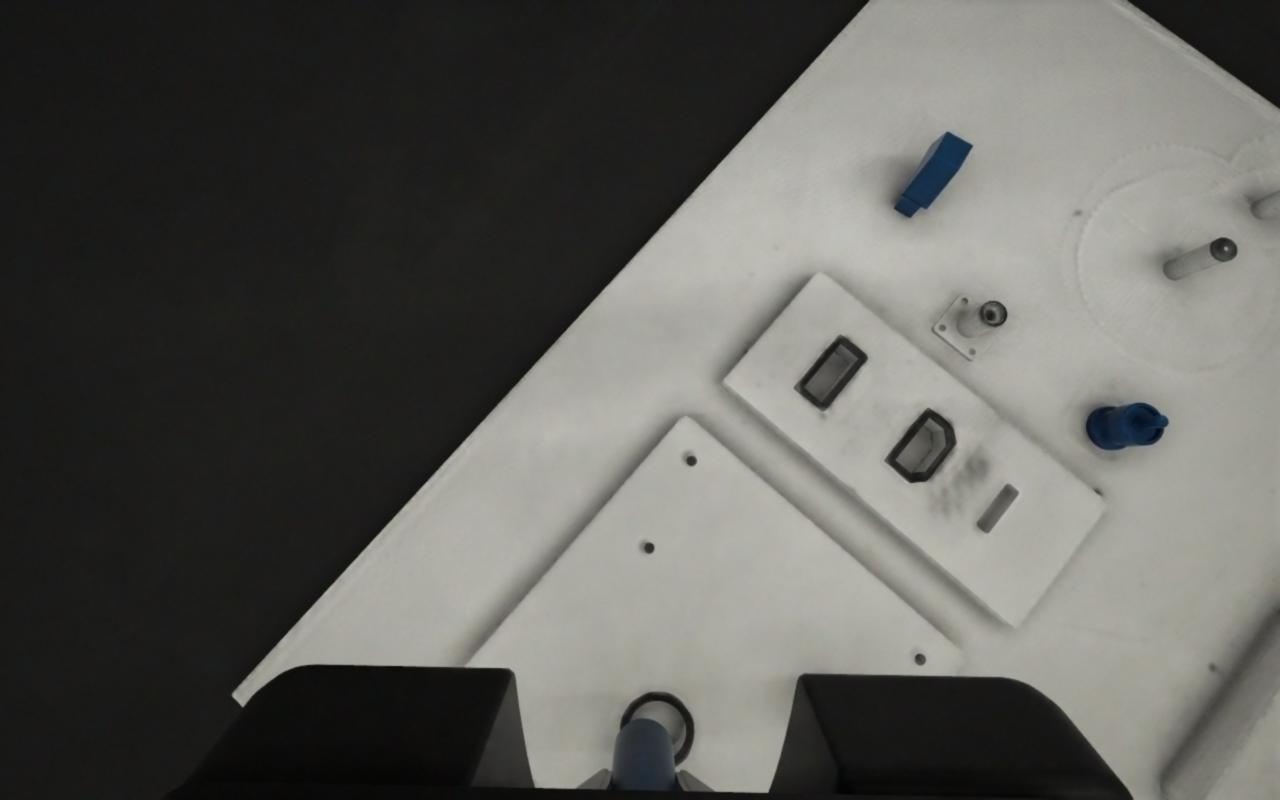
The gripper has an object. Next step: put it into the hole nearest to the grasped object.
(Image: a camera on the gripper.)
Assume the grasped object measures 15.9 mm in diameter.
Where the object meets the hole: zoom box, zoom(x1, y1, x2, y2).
zoom(600, 660, 740, 800)
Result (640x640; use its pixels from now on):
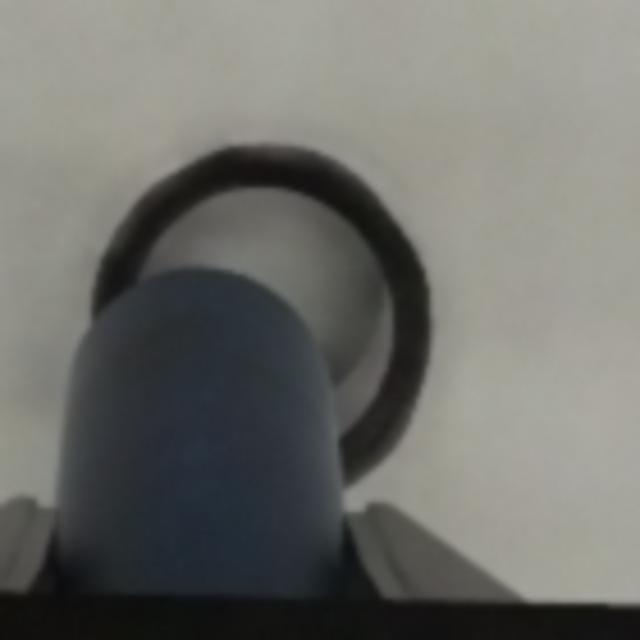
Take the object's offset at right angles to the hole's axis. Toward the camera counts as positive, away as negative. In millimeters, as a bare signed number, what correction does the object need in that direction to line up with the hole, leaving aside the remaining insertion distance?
-1.0
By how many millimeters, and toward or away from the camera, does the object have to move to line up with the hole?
1.0 mm away from the camera.
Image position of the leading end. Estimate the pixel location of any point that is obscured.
[198, 406]
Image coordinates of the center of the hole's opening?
[261, 327]
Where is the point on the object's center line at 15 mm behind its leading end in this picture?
[199, 528]
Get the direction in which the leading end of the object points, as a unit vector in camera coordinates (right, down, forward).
[0.00, 0.13, 0.99]
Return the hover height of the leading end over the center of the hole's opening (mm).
13.9
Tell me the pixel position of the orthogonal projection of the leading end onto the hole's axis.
[268, 419]
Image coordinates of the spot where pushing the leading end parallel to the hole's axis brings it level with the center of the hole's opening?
[196, 315]
